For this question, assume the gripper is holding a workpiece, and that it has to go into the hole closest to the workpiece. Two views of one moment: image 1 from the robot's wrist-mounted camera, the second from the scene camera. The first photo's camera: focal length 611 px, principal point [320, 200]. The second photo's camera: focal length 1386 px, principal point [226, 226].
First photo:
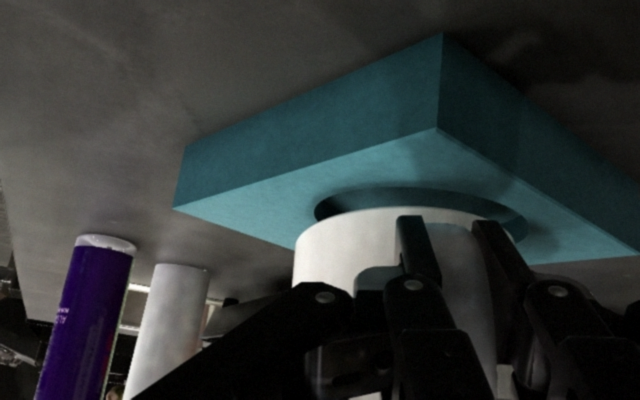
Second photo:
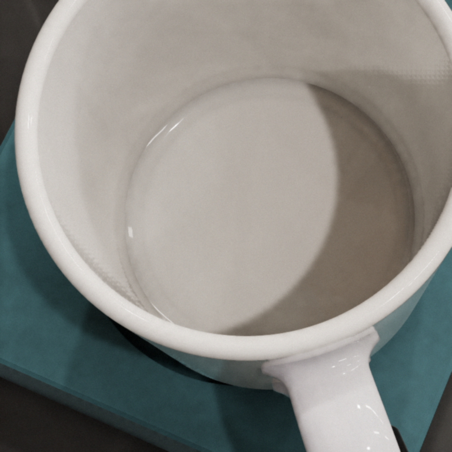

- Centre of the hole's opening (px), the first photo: [418, 225]
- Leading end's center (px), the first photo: [402, 250]
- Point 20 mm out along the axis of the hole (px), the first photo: [414, 273]
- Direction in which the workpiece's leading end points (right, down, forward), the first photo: [0.04, -0.90, 0.43]
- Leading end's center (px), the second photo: [270, 225]
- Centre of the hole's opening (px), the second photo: [241, 227]
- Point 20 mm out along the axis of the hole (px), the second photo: [240, 203]
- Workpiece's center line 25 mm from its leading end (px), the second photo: [266, 207]
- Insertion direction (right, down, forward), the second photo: [0.03, 0.31, 0.95]
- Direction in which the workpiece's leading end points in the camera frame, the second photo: [0.08, 0.18, 0.98]
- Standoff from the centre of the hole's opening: 12.7 mm
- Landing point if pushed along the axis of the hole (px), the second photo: [270, 240]
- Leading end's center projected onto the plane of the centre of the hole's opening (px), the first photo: [405, 219]
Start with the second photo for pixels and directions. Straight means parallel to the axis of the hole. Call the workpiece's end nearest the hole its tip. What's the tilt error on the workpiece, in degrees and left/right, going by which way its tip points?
3° right
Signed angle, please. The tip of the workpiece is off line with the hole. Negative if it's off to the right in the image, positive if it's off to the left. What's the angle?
-3°
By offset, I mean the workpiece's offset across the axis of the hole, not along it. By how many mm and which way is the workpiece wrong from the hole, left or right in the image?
7.6 mm right
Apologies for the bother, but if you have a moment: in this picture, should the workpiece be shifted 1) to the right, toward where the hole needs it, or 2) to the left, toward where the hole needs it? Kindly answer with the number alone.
2
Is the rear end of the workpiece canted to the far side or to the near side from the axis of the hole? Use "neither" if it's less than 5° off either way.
Near side
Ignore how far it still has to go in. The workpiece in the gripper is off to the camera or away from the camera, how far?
To the camera, 3.9 mm.
